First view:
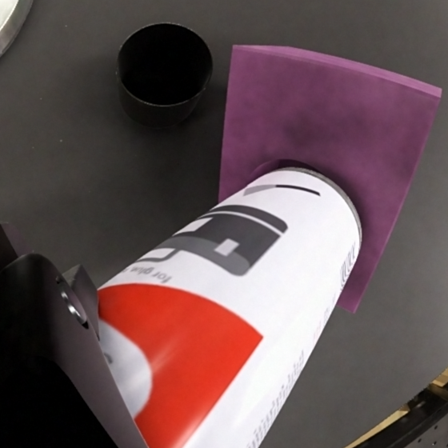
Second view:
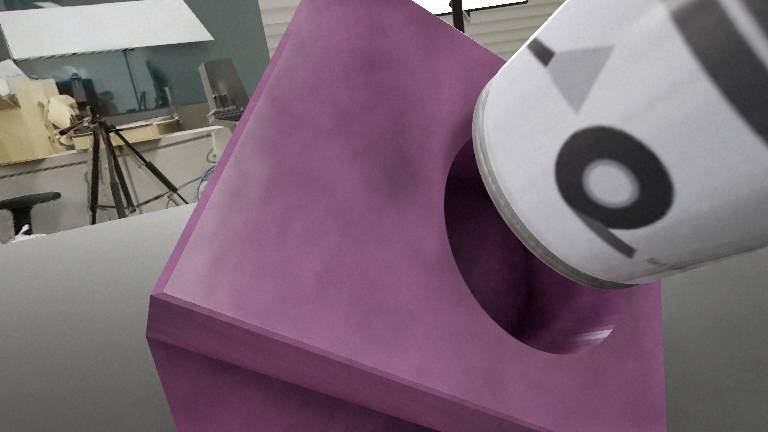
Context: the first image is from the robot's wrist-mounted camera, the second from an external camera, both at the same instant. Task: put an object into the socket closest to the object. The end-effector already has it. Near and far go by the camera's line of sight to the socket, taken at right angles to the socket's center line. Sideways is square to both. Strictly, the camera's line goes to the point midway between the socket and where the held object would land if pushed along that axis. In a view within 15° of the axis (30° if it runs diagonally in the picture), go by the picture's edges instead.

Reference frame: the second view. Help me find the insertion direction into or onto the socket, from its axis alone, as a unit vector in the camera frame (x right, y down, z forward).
[-0.44, 0.33, 0.83]

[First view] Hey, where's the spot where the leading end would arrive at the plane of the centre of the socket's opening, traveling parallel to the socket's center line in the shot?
[311, 216]

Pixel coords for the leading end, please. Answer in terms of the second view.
[573, 170]

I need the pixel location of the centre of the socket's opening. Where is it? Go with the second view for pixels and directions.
[544, 231]

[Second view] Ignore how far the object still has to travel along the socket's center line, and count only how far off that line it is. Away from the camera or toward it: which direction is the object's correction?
Toward the camera.

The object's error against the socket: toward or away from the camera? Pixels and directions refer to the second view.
Away

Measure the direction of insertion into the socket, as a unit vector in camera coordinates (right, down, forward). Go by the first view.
[0.47, -0.45, 0.76]

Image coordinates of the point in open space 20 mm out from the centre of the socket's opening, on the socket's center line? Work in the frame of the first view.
[270, 237]

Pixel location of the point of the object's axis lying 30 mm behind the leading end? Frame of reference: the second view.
[716, 82]

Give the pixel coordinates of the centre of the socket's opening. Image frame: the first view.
[291, 216]

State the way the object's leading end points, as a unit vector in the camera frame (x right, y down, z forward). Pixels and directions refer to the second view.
[-0.41, 0.38, 0.83]

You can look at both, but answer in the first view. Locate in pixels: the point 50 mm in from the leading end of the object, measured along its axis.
[234, 302]

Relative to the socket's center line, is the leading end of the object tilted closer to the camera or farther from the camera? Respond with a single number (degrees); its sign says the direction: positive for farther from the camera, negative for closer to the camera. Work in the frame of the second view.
0

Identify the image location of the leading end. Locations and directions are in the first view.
[299, 228]

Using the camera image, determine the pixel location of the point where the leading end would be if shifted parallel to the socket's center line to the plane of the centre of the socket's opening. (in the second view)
[533, 191]

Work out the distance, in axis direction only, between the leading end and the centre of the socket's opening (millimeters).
12 mm

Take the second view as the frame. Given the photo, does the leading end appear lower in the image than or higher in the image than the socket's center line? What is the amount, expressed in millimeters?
higher, 9 mm

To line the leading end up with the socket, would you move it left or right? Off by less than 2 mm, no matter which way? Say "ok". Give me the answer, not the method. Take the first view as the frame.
left

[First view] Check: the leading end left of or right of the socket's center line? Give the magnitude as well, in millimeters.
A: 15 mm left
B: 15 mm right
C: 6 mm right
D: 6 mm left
C

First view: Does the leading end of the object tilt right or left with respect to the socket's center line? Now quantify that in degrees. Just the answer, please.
left, 1°

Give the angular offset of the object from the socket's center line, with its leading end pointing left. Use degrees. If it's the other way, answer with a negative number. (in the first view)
1
